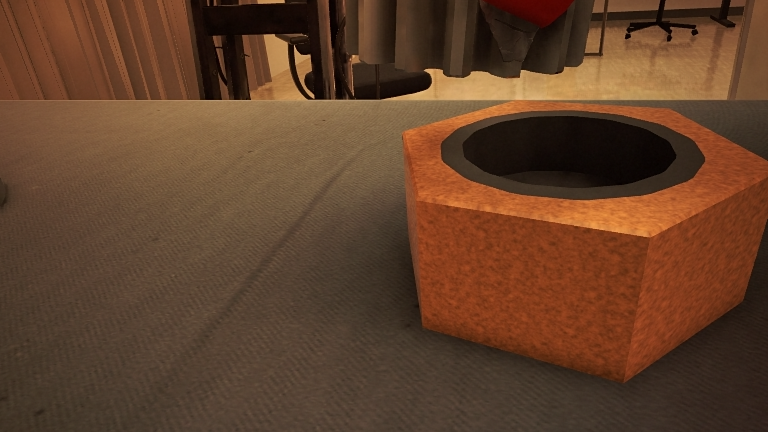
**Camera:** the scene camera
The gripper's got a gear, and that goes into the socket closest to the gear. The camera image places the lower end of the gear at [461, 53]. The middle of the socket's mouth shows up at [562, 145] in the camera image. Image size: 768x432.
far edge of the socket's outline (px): [557, 115]
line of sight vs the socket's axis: 70°
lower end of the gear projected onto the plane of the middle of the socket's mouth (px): [462, 173]

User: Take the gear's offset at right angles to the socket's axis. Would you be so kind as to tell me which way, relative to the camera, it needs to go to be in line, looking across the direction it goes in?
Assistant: Away from the camera

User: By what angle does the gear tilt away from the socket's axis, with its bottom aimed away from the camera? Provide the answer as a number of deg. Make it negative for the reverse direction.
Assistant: -1

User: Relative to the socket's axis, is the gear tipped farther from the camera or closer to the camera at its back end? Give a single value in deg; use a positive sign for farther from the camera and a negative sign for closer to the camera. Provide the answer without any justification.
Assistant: 1

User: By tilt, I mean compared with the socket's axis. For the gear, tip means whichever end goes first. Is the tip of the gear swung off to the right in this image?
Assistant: No.

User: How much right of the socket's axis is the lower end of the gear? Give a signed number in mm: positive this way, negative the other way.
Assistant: -20.6

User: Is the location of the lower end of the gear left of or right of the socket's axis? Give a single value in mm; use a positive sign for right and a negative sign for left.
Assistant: -20.6
